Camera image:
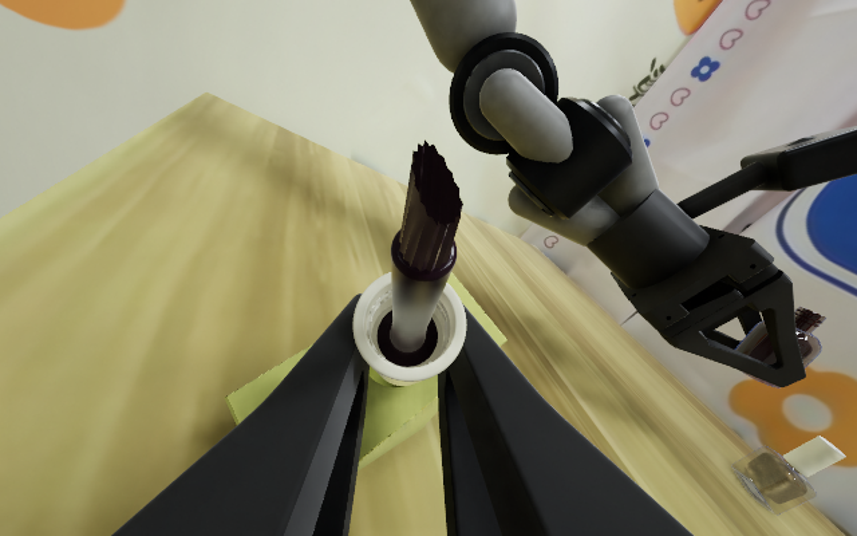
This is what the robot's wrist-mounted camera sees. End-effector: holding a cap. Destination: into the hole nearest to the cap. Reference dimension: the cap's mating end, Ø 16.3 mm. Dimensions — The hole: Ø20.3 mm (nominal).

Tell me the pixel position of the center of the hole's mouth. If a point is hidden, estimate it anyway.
[396, 350]

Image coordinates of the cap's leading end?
[403, 354]

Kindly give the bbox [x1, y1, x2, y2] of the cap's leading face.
[373, 325, 432, 386]

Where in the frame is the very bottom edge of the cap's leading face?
[402, 386]

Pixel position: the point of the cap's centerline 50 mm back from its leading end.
[414, 303]

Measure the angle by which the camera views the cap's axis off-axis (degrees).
7°

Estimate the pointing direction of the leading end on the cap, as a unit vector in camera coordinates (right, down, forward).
[-0.10, 0.38, 0.92]

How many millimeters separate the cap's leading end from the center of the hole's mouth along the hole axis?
Hard to tell when looking along the axis: probably 1 to 12 mm. A side view would settle it.

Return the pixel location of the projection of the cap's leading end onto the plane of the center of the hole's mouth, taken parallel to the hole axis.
[401, 360]

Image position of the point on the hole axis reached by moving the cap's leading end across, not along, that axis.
[398, 344]

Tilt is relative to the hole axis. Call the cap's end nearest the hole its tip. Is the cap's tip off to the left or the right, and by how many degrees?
The right, 3°

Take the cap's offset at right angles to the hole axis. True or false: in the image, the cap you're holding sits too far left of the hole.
False

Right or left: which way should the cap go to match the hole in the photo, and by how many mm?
Left, 1.6 mm

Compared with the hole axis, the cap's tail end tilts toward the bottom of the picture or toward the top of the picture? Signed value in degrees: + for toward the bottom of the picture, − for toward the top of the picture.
6

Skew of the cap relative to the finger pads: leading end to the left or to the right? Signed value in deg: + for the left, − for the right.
0

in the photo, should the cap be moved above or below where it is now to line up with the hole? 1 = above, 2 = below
1

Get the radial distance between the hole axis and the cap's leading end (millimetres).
3.3 mm
